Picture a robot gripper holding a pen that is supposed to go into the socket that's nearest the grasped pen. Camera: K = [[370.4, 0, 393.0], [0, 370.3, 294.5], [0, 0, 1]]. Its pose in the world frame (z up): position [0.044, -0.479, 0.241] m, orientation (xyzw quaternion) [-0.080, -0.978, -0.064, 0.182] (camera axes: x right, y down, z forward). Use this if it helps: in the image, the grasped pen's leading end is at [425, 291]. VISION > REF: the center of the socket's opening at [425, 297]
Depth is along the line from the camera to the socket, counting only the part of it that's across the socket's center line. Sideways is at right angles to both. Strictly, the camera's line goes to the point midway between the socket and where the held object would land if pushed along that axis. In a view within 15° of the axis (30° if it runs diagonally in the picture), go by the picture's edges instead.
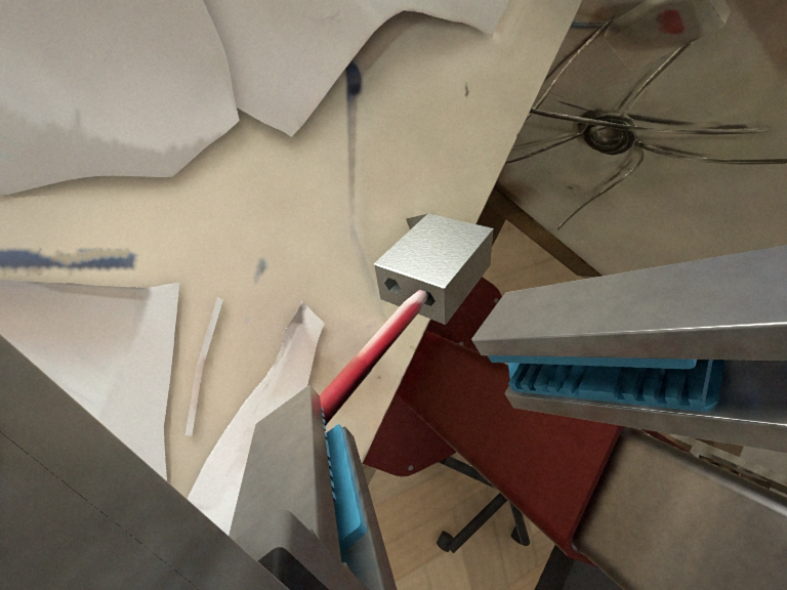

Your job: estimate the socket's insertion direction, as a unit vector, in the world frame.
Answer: [-0.82, -0.42, -0.38]
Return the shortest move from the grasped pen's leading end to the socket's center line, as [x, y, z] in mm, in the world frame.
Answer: [-0.5, 5.2, -4.6]
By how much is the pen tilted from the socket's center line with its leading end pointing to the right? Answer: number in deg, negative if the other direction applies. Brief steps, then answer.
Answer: Leading end at [425, 291]
50 mm back along its center line: [363, 363]
If it were straight, that would be at [363, 363]
The difference has a component of 0.3 px to the right
At about 2.45 px/mm, that's 0.3 / 2.45 = 0.1 mm
Its rear end leans asin(0.1 / 50) = 0° that way
=> 0
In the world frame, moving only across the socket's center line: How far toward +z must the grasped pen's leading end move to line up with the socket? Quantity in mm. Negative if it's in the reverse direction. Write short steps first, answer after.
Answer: Move to the right ≈ 2.2 mm, along [-0.56, 0.73, 0.40]
Move away from the viewer ≈ 6.6 mm, along [0.11, 0.54, -0.83]
z: 2.2 × 0.4 + 6.6 × -0.83 = -4.6 mm
=> -4.6
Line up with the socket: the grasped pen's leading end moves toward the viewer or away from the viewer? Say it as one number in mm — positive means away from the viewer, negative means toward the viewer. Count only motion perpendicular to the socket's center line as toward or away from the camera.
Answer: +6.6
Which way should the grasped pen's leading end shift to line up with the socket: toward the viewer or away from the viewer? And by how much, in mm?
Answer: Away, 6.6 mm
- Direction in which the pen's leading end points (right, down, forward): [0.56, -0.59, 0.58]
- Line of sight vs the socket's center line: 52°
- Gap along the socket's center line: 2.1 mm
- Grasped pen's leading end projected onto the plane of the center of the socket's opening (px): [428, 288]
